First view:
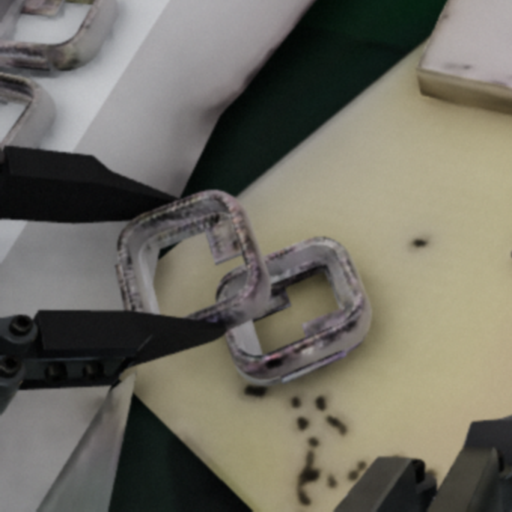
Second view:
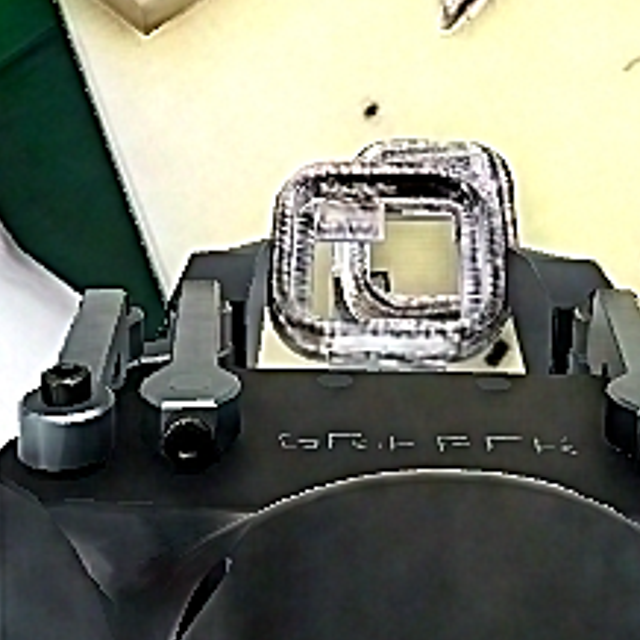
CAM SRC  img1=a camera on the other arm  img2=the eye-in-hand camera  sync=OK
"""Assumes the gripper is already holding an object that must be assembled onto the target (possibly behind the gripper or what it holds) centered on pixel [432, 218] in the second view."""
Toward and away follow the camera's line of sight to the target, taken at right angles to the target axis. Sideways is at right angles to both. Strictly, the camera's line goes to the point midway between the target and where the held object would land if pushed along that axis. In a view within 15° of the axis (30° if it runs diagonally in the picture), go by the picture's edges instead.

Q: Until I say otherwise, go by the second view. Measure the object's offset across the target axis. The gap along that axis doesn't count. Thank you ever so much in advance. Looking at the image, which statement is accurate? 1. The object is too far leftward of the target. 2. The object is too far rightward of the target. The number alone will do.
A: 1
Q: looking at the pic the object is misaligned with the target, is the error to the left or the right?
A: to the left
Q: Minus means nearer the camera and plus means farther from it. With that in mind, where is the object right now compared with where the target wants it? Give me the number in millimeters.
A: -25 mm
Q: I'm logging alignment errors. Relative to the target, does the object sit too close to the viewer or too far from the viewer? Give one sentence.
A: It sits too close to the viewer.
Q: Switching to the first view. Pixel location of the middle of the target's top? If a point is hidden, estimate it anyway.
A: [289, 297]
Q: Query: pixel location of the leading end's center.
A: [199, 274]
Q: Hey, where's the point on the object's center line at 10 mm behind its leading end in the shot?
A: [188, 260]
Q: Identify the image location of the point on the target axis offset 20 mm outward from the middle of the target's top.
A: [274, 271]
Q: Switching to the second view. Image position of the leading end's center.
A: [386, 270]
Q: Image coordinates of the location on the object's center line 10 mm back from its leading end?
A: [388, 247]
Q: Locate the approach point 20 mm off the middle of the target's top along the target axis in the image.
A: [439, 171]
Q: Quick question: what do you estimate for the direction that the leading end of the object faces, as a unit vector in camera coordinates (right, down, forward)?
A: [-0.02, 0.63, 0.78]
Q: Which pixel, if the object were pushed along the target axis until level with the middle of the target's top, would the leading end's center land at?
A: [383, 306]
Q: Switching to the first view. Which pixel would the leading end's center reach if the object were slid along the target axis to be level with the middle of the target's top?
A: [214, 296]
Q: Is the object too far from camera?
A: Yes
